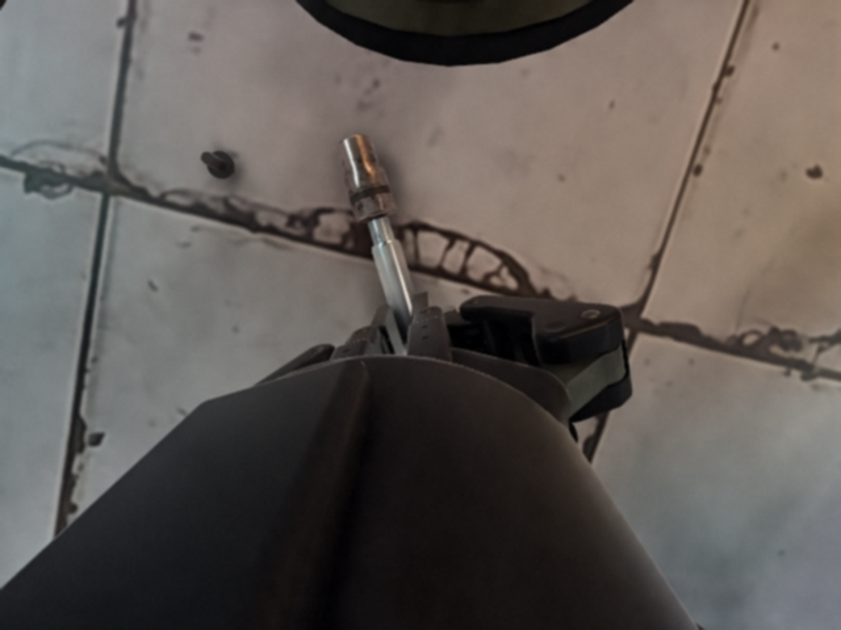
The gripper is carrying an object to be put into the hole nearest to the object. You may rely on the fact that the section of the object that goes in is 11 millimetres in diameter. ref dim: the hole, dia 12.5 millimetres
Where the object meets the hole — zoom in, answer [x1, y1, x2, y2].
[320, 160, 460, 300]
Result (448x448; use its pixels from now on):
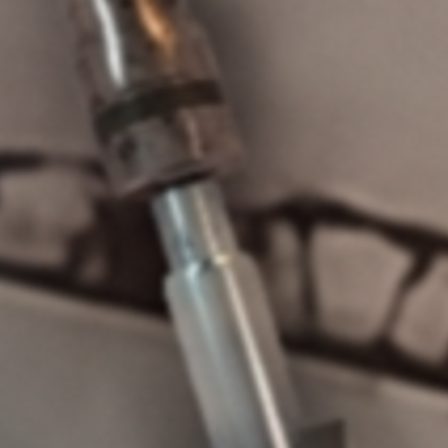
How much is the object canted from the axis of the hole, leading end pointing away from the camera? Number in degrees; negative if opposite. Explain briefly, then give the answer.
If it were straight, the object would be seen about 82° from end-on
It's seen about 78° from end-on
Its rear end leans 82 - 78 = 4° nearer to the camera, so its leading end points further from the camera
Answer: +4
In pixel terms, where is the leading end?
[184, 194]
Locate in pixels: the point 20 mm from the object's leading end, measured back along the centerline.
[221, 314]
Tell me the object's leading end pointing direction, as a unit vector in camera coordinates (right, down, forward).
[-0.29, -0.95, -0.06]
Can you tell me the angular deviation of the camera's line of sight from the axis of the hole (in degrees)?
81
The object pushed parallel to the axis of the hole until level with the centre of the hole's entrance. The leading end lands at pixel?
[179, 179]
